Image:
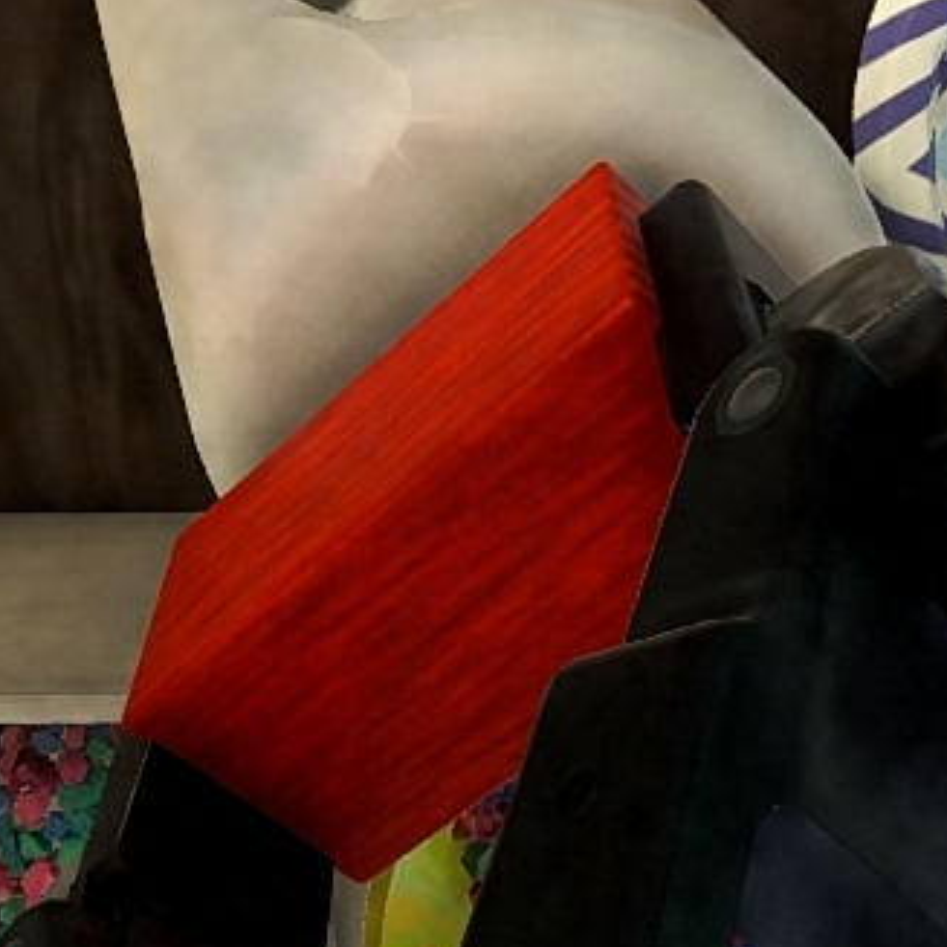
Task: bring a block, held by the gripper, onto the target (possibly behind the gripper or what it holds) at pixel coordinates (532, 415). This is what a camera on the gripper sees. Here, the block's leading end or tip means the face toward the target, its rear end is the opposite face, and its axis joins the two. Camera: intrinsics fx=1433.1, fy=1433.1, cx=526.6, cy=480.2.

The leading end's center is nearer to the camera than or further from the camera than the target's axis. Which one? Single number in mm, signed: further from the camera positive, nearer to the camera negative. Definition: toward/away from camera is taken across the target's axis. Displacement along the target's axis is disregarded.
+1.9
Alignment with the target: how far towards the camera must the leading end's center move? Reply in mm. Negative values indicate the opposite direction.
+1.9
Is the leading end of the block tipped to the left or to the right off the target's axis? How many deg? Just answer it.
0°
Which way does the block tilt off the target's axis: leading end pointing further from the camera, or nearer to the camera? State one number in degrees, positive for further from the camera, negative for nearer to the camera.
-7
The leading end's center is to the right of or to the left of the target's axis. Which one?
Left
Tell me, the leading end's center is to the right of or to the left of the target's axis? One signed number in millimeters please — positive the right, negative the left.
-5.8
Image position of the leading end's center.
(477, 452)
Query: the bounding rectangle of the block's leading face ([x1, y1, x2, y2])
[172, 152, 801, 691]
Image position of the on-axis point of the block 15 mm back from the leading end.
(478, 536)
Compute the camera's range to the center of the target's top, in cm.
14.9 cm
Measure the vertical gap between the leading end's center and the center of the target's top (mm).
4.8
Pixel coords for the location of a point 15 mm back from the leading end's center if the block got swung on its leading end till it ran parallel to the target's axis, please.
(476, 520)
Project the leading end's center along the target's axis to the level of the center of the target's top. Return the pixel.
(477, 433)
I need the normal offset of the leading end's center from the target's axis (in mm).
6.1
